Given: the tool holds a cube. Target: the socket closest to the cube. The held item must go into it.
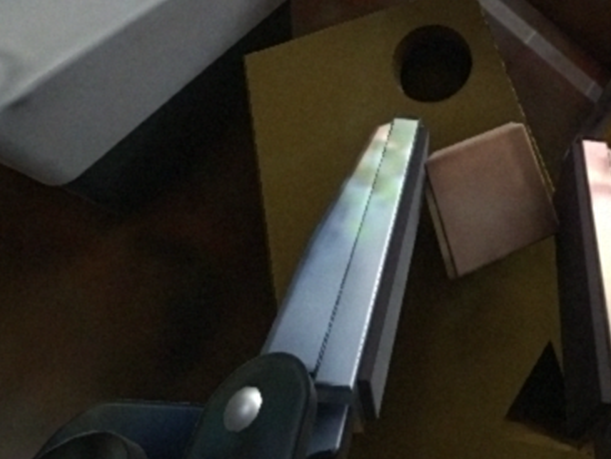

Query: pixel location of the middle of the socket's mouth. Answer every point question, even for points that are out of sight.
[479, 208]
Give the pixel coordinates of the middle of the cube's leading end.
[486, 180]
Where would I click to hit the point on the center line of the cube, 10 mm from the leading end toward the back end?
[489, 188]
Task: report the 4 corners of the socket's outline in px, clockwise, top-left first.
[421, 179], [505, 144], [540, 238], [449, 280]
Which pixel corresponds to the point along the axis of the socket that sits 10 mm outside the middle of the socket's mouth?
[478, 209]
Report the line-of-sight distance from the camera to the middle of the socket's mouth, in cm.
10.6 cm
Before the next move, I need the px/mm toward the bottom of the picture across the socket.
4.9
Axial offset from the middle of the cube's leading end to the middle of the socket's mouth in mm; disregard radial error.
Can't tell exactly from nearly end-on: probably 0 to 9 mm. A look from the side would settle it.
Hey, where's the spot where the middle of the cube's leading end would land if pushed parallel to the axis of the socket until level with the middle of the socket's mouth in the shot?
[487, 181]
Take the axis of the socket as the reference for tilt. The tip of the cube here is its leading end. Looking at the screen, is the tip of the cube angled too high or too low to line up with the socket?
Too high
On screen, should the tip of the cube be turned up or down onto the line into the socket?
down
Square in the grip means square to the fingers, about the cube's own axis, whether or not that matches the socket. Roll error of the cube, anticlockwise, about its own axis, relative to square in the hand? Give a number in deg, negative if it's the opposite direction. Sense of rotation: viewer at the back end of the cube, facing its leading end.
26
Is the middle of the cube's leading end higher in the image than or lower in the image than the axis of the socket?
Higher
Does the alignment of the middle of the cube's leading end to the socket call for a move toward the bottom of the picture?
Yes
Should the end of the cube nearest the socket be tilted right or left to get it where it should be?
right
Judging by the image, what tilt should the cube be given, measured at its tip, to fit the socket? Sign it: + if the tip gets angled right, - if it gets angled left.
4°
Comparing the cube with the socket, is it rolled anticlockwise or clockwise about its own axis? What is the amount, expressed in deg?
1° clockwise
